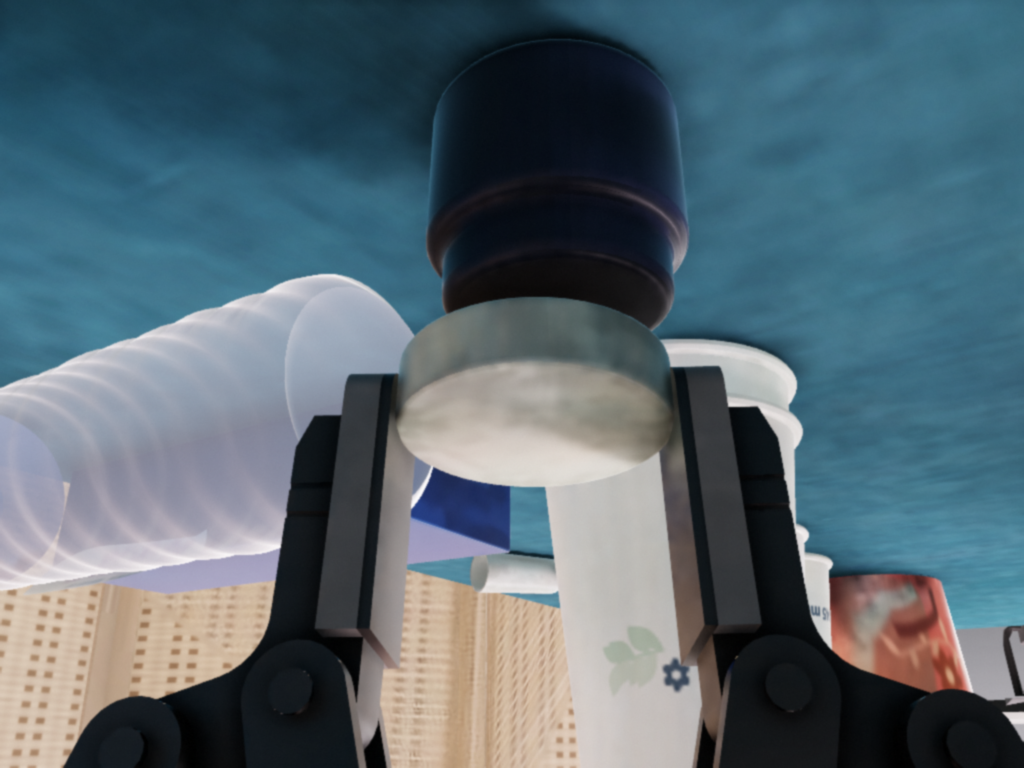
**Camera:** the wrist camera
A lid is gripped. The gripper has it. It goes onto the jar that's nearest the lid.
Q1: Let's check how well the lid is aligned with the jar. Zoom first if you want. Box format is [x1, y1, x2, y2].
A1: [310, 150, 740, 580]
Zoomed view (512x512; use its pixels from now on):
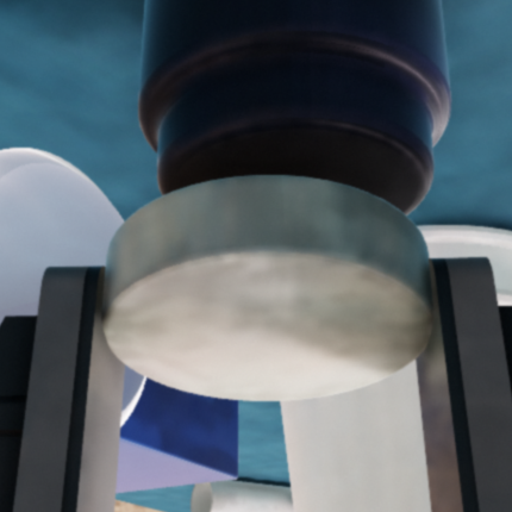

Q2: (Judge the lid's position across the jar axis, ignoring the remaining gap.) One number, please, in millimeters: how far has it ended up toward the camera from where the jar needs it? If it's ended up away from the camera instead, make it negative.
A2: -3.3 mm

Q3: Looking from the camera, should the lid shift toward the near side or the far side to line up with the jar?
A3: Near side

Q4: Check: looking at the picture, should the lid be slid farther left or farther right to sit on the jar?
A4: Farther right

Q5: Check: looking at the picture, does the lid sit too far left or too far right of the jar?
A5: Too far left

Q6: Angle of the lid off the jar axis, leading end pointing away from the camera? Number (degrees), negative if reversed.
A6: 7

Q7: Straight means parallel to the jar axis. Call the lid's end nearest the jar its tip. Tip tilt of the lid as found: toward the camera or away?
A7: As found, the tip is tilted 7° away from the camera.

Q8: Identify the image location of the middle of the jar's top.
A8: (294, 193)

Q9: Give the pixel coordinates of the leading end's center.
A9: (266, 265)

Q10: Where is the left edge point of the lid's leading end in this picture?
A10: (108, 267)

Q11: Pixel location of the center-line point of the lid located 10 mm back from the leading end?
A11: (267, 336)

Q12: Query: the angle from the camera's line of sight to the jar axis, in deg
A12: 62

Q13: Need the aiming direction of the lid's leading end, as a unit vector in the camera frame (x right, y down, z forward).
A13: [0.00, -0.87, 0.50]

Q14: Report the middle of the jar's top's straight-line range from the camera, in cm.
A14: 12.8 cm

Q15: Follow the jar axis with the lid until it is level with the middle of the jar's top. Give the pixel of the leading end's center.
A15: (266, 205)

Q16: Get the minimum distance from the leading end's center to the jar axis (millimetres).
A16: 4.9

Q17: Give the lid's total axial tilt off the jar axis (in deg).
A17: 7
